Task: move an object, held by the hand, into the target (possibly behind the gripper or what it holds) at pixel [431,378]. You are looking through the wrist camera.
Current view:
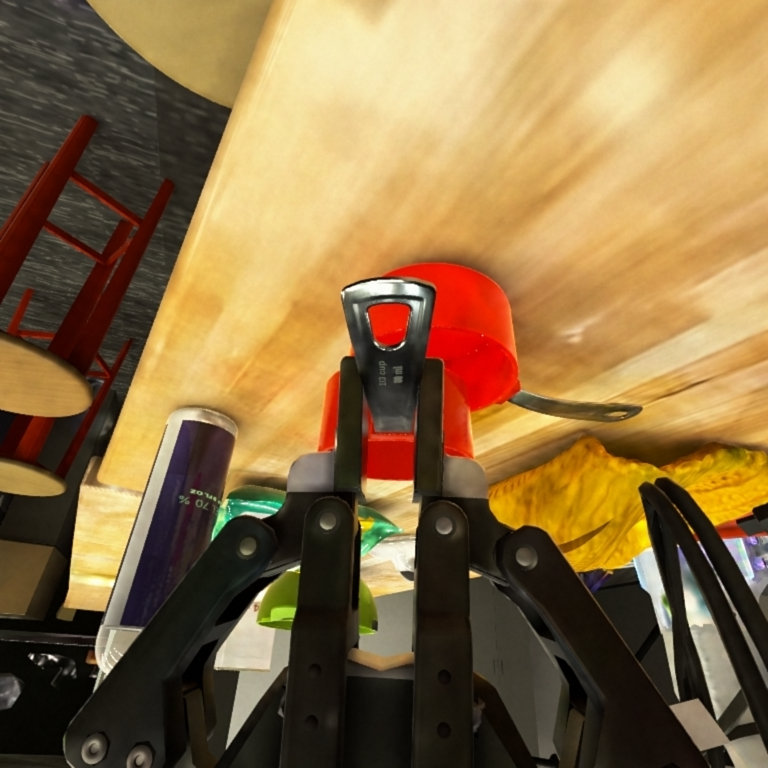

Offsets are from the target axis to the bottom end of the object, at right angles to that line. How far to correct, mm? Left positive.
-14.7 mm

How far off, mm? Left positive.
14.7 mm
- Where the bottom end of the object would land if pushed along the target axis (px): [396, 377]

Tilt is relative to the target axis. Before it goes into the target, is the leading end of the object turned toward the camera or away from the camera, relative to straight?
toward

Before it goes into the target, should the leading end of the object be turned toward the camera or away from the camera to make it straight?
away
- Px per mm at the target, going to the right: 2.3
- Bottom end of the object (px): [396, 388]
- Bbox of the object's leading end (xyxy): [326, 356, 466, 413]
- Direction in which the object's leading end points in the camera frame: [0.03, -0.91, 0.41]
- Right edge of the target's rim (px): [512, 381]
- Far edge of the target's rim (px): [427, 415]
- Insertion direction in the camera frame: [0.06, -0.86, 0.51]
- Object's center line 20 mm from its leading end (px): [395, 433]
